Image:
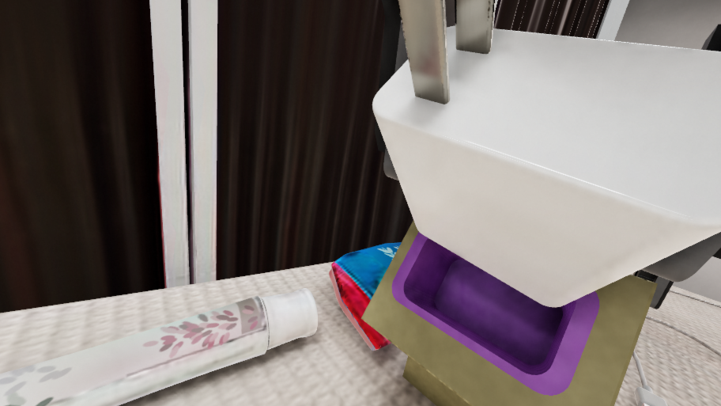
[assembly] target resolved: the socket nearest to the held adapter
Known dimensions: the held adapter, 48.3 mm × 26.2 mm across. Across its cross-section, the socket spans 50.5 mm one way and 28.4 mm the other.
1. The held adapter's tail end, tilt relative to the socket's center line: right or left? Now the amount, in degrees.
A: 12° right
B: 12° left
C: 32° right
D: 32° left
A
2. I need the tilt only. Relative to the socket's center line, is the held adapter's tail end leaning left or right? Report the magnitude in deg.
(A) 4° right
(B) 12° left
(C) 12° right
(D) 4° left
C
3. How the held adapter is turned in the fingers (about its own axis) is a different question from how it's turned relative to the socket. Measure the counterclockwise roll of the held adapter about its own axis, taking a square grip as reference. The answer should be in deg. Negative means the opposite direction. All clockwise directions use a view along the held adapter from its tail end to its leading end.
-6
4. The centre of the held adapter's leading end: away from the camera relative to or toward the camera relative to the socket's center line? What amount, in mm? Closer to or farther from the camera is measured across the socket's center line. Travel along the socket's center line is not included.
away, 11.5 mm
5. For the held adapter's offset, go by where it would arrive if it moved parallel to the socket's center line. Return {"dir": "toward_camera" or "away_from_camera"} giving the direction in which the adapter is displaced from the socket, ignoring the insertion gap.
{"dir": "away_from_camera"}
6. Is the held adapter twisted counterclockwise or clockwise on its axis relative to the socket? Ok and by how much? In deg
clockwise, 5°
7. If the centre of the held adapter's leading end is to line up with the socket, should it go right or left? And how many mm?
left, 14.8 mm
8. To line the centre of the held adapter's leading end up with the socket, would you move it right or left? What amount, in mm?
left, 14.8 mm
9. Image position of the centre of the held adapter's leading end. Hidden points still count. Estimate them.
(496,231)
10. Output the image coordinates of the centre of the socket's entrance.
(476,291)
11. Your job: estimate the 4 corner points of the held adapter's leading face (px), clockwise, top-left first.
(451,172), (603,236), (560,316), (409,227)
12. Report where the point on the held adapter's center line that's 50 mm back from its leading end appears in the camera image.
(536,84)
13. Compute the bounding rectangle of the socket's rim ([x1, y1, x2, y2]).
[398, 229, 582, 385]
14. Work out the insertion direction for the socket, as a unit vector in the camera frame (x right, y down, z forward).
[0.46, 0.39, 0.80]
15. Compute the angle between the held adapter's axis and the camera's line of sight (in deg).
25°
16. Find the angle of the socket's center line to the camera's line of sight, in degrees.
13°
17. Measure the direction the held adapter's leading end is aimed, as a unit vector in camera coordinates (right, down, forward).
[0.26, 0.45, 0.86]
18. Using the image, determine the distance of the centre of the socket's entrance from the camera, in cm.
9.2 cm
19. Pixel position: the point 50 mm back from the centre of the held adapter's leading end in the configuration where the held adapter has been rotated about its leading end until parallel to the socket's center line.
(457,115)
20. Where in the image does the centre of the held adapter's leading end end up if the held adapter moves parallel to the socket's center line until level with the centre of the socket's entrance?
(499,242)
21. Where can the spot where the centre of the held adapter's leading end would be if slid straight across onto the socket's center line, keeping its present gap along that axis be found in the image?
(470,286)
